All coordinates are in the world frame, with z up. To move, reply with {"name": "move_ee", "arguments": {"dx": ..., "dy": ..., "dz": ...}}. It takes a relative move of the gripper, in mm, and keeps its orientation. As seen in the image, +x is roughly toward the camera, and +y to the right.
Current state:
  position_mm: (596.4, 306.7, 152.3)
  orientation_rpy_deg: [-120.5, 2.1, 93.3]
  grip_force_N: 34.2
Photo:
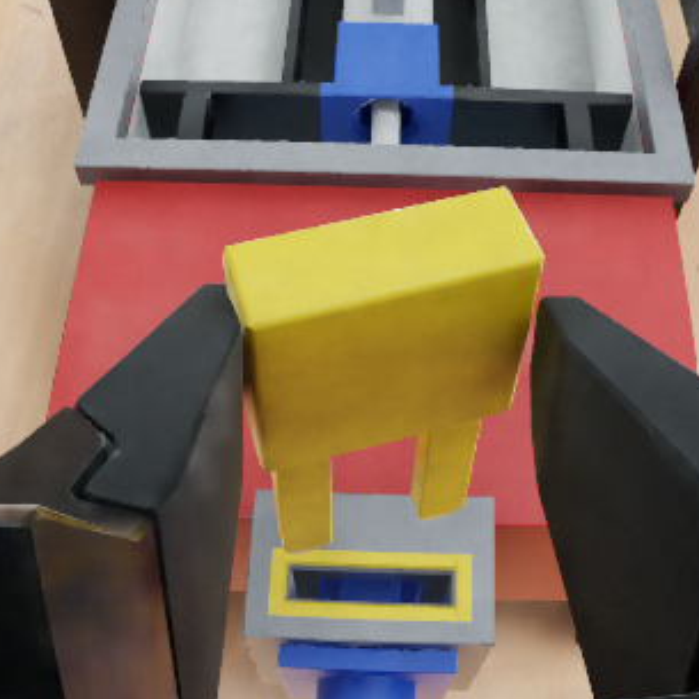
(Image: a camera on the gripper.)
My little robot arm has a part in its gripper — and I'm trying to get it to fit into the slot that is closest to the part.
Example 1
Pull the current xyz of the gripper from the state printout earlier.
(596.4, 306.7, 152.3)

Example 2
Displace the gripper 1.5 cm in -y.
{"name": "move_ee", "arguments": {"dx": 0.0, "dy": -15.0, "dz": 0.0}}

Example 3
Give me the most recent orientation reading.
[-120.5, 2.1, 93.3]
